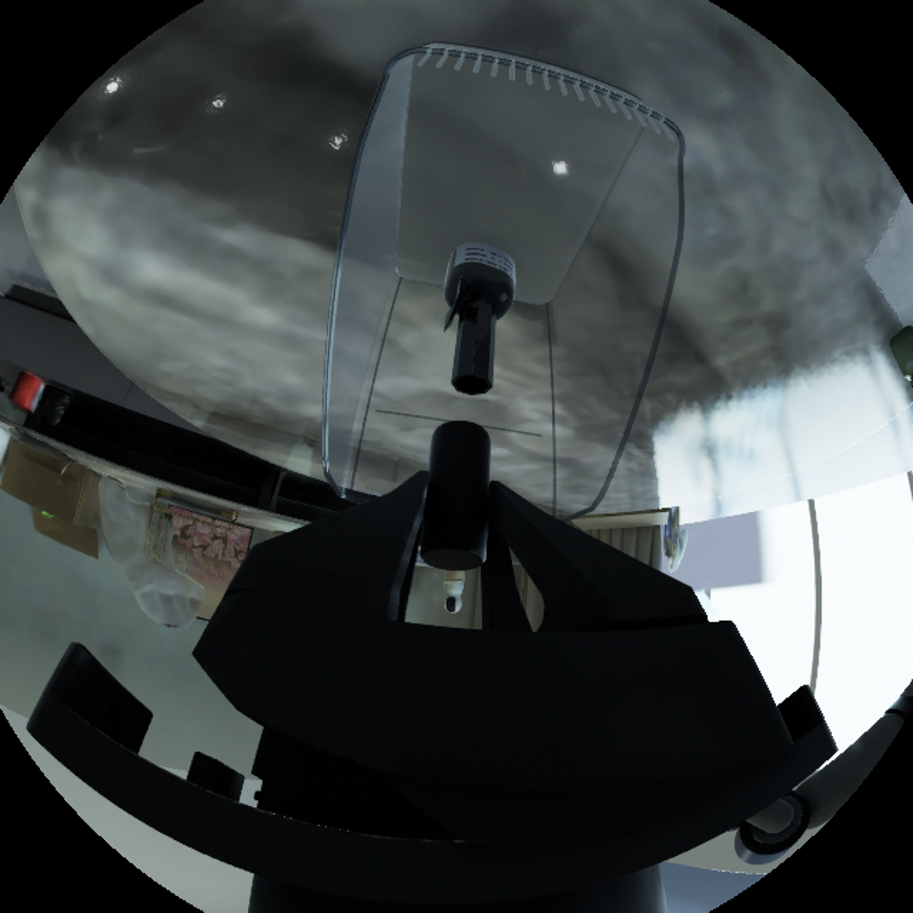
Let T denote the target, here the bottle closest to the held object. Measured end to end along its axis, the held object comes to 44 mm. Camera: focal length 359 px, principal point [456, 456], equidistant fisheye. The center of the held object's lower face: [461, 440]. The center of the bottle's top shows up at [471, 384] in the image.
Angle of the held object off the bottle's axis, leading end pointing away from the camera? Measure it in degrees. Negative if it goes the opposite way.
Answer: 16.7
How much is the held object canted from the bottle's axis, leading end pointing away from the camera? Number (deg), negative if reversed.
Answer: 16.7
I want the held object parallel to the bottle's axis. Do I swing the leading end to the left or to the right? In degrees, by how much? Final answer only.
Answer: right, 1.2°
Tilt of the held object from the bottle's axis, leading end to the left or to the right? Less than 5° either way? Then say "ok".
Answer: ok
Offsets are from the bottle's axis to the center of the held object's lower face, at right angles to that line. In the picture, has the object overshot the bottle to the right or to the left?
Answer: It has overshot to the left.
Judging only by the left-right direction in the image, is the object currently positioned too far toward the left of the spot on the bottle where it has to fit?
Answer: Yes
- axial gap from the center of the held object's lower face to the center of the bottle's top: 24.6 mm
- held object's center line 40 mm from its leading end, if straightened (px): [450, 556]
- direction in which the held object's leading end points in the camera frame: [0.06, -0.79, 0.61]
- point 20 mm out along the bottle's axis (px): [467, 431]
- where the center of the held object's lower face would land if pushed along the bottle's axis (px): [466, 380]
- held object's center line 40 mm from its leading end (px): [453, 547]
